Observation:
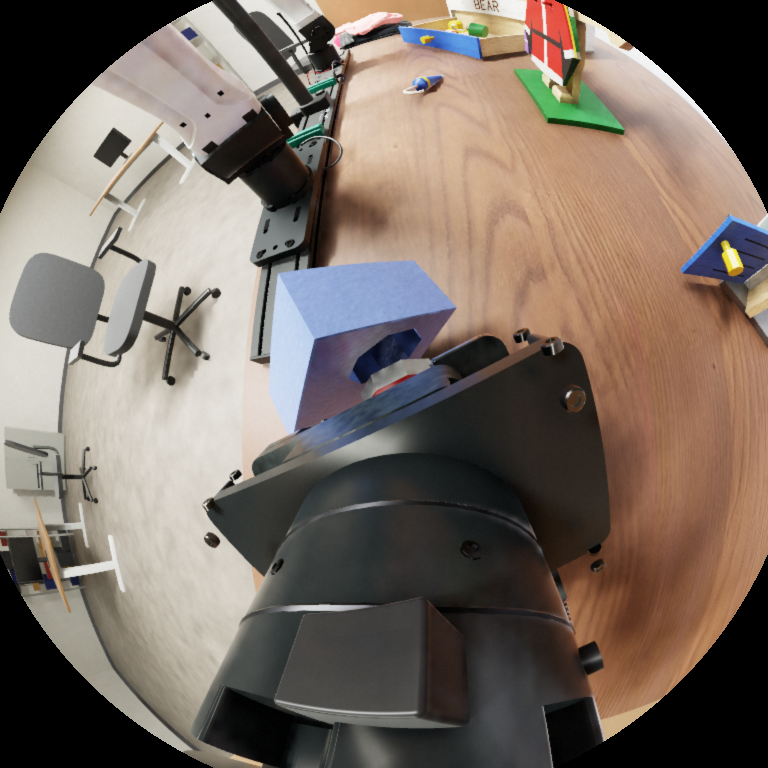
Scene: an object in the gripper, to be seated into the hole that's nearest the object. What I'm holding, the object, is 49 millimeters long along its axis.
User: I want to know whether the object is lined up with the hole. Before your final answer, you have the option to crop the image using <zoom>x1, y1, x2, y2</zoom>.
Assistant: <zoom>290, 270, 460, 440</zoom>
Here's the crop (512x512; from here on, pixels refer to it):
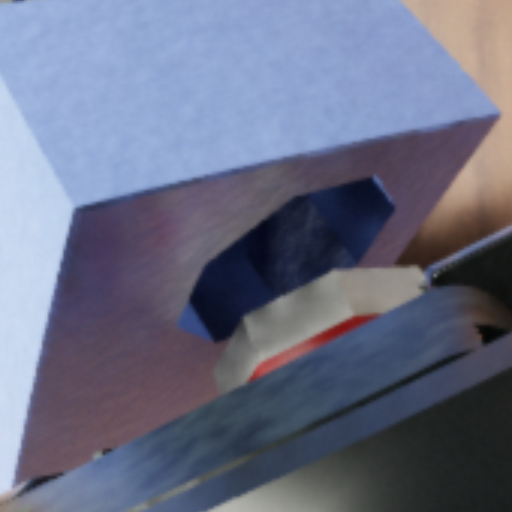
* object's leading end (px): (329, 335)
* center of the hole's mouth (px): (290, 264)
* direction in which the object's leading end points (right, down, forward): [-0.31, -0.83, 0.46]
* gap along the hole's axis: 12 mm
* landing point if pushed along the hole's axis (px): (295, 285)
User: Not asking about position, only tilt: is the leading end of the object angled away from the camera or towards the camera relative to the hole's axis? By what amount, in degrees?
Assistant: away, 10.4 deg
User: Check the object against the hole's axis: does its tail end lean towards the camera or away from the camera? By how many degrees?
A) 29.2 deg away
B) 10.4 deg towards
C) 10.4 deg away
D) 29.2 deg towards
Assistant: B
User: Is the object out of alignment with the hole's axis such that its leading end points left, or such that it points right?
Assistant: right
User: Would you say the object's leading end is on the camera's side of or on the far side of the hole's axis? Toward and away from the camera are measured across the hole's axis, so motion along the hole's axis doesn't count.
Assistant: far side
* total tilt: 15.0 deg
